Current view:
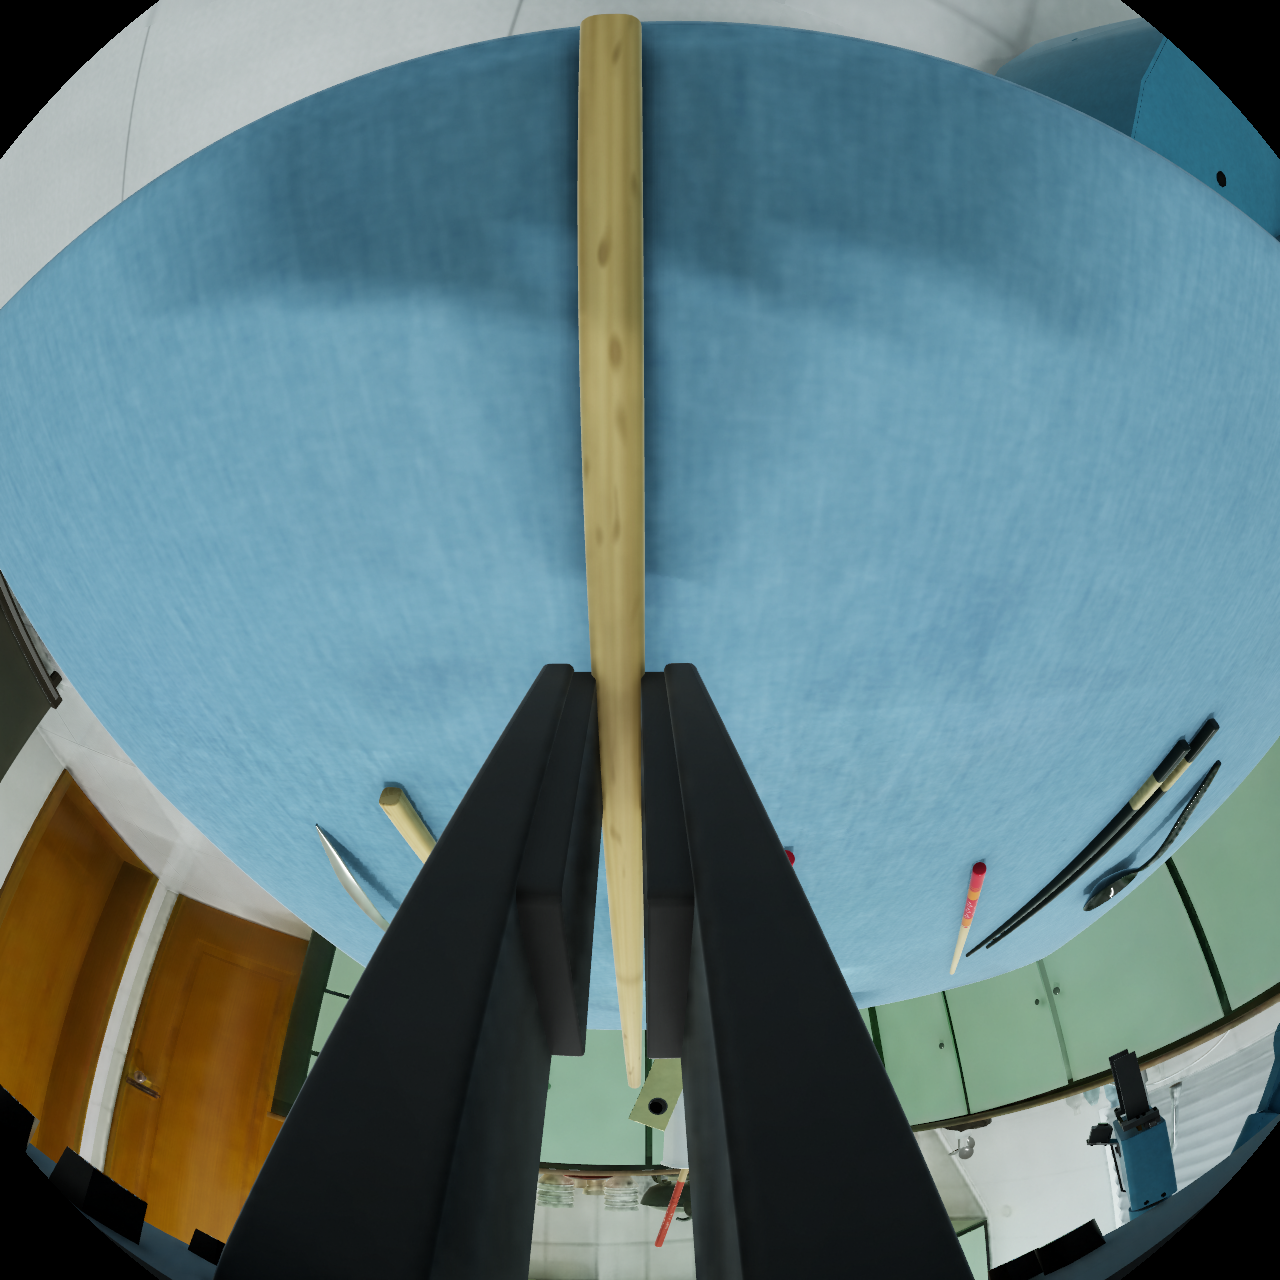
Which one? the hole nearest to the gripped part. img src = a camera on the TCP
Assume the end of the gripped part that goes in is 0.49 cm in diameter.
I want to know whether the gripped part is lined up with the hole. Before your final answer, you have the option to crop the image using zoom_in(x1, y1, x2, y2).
zoom_in(570, 1010, 690, 1130)
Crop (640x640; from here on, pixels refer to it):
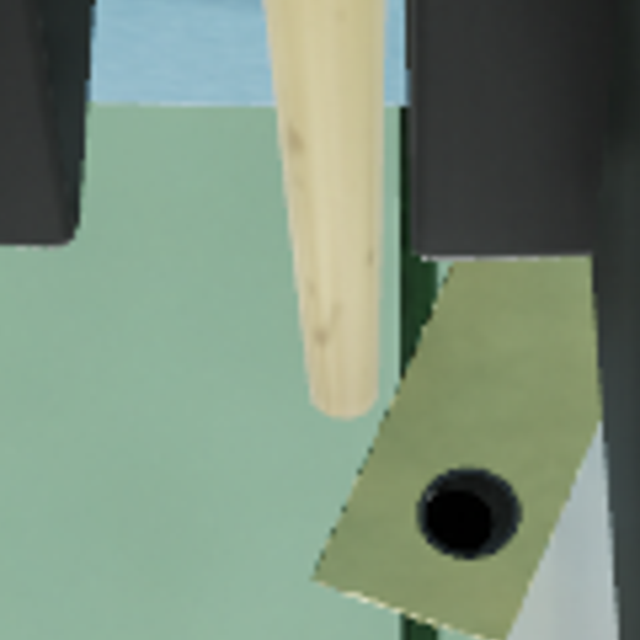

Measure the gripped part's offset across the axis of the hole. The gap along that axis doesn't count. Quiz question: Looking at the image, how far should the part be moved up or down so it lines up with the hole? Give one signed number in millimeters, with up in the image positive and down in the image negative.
-7.1 mm

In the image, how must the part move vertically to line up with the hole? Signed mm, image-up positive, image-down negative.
-7.1 mm

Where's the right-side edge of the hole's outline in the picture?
(513, 512)

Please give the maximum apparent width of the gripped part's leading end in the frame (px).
70 px

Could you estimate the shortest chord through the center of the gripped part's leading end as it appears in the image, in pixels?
58 px

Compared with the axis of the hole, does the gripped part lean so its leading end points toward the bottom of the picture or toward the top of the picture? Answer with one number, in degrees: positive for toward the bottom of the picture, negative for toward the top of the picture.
16

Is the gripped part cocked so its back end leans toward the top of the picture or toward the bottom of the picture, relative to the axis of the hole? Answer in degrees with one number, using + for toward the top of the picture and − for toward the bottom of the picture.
16

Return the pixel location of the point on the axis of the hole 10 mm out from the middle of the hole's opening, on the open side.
(473, 510)

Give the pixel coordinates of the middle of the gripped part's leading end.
(344, 392)

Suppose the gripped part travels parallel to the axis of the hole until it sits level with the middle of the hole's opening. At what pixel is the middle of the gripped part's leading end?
(348, 420)

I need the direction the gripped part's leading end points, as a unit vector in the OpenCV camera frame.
[0.01, 0.91, 0.42]

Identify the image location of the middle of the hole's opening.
(468, 513)

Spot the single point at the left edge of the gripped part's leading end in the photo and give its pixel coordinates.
(309, 392)

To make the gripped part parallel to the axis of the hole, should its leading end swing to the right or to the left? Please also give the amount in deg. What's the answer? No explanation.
0°

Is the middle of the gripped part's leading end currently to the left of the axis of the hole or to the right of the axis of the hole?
left

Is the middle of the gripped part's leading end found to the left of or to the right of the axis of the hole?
left

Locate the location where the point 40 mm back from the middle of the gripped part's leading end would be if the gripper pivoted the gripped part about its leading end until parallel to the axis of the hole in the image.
(336, 342)

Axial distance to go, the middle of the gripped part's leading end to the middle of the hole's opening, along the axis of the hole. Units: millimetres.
Can't tell exactly from nearly end-on: probably 15 to 39 mm. A side view would settle it.

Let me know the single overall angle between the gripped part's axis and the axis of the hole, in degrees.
16°
